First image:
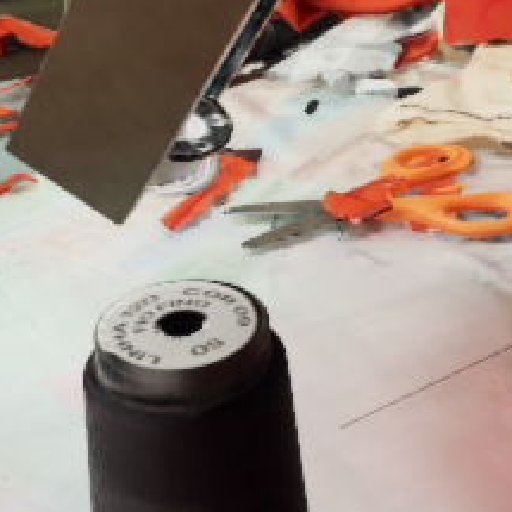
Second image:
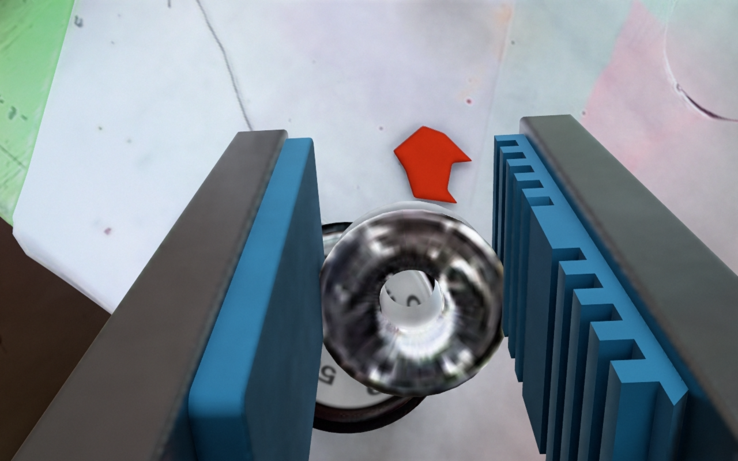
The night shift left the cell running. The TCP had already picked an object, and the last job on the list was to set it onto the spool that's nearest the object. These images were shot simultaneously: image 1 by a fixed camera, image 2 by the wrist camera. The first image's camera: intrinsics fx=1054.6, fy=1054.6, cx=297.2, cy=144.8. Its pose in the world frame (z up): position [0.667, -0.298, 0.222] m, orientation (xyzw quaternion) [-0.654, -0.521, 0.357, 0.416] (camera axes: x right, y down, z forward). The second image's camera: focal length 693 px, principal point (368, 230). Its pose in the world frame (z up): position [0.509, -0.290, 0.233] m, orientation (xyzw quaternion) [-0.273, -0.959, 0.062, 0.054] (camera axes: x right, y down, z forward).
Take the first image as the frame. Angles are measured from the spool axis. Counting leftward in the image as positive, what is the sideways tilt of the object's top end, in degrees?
-15°
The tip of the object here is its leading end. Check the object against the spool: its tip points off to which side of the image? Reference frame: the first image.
Left
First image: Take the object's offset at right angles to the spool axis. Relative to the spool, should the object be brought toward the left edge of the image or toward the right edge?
It should be brought toward the right edge.
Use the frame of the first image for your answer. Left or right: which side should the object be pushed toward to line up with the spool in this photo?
right
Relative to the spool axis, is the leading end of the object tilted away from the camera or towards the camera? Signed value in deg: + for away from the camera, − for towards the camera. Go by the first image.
15
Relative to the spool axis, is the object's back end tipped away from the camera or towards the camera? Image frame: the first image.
towards
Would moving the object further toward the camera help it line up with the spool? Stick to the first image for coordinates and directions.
Yes
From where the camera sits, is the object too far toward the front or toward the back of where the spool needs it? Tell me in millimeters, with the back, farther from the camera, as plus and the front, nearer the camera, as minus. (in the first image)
+7.9 mm
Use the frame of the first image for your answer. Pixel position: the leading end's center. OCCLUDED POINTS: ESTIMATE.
(160, 158)
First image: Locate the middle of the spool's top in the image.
(181, 324)
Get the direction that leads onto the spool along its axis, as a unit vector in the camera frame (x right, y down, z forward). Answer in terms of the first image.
[0.03, 0.92, 0.40]
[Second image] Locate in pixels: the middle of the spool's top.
(349, 324)
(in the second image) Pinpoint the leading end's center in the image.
(409, 282)
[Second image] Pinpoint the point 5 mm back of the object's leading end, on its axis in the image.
(410, 294)
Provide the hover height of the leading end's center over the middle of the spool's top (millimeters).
29.6
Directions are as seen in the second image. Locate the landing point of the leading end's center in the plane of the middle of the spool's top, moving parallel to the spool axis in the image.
(387, 295)
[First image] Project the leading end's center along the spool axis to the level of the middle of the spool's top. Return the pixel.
(173, 302)
